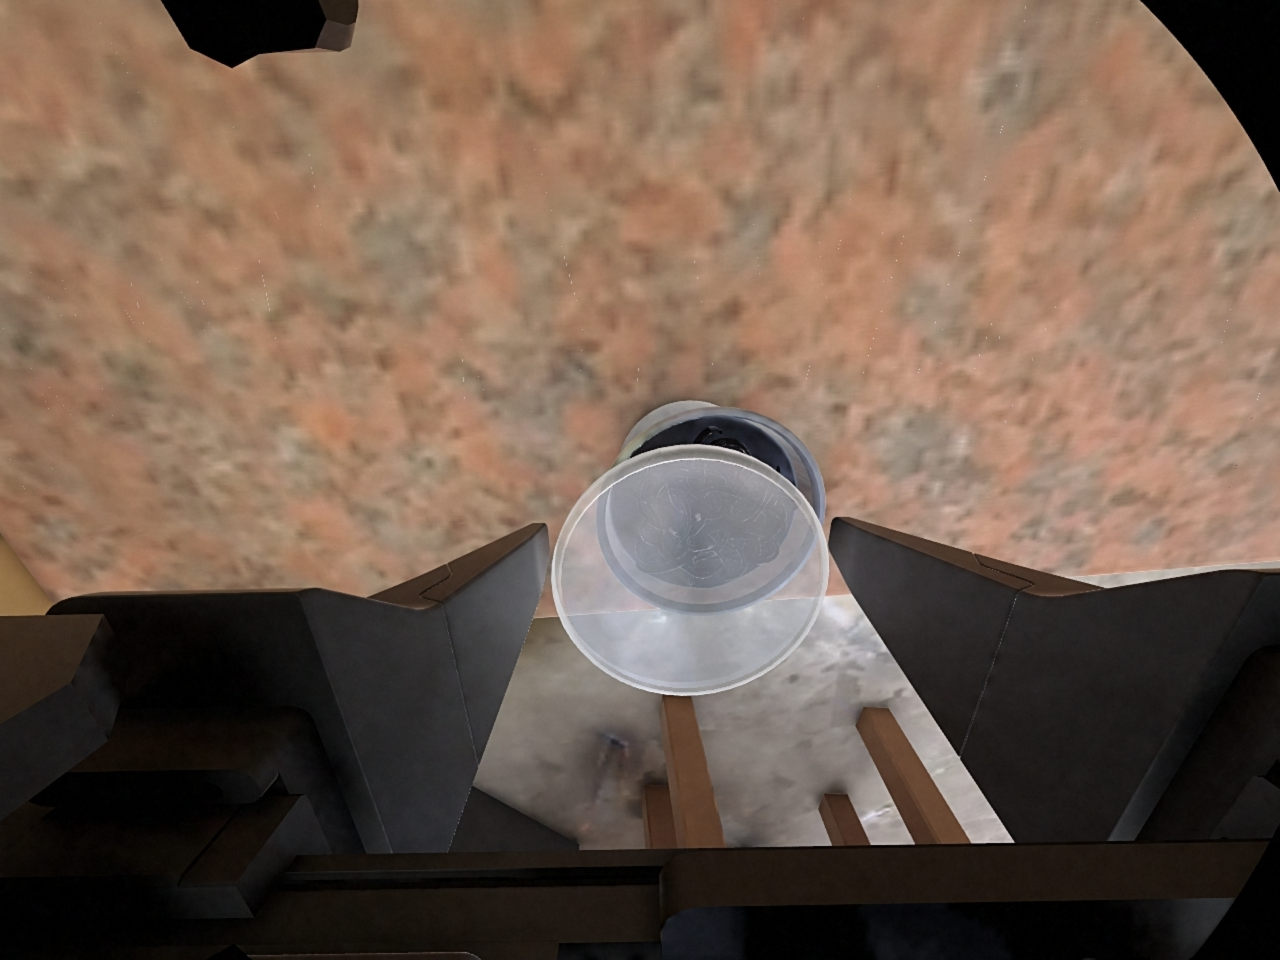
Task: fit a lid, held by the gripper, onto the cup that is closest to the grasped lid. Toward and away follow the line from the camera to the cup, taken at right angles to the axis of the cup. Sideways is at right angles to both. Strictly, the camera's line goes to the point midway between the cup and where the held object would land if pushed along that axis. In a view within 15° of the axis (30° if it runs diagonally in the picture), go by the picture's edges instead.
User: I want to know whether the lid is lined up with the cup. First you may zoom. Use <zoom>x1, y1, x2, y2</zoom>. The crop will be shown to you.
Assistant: <zoom>450, 270, 1010, 830</zoom>
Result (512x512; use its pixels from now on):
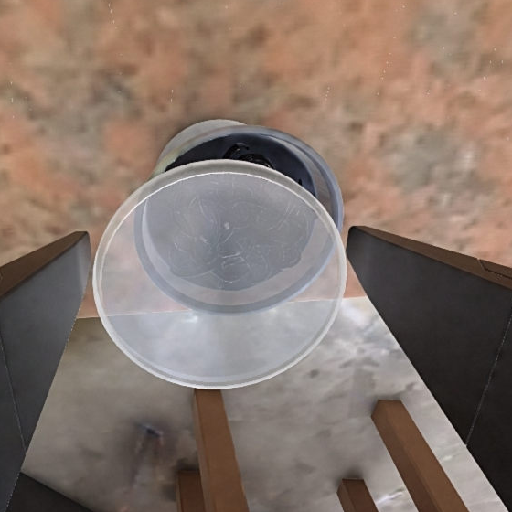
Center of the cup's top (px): (239, 231)
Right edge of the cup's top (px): (343, 196)
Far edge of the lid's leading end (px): (252, 371)
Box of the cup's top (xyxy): [134, 125, 344, 317]
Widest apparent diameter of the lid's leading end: 245 px
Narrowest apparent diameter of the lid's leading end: 216 px
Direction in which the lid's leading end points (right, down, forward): [-0.01, -0.29, 0.96]
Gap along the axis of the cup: 16.5 mm
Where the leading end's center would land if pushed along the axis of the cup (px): (210, 253)

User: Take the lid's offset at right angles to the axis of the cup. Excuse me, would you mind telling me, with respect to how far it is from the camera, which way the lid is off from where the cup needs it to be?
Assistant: Too far from the camera

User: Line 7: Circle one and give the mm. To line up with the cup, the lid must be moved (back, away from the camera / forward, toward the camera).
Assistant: Forward, toward the camera, 5.0 mm

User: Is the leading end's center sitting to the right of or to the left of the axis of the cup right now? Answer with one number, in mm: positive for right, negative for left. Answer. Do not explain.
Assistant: -12.8

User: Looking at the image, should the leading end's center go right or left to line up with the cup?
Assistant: Right

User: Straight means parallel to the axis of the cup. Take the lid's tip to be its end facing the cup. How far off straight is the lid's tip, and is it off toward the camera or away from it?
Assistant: 4°, away from the camera

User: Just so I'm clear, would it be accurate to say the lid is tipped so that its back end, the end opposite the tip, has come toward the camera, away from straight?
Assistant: Yes
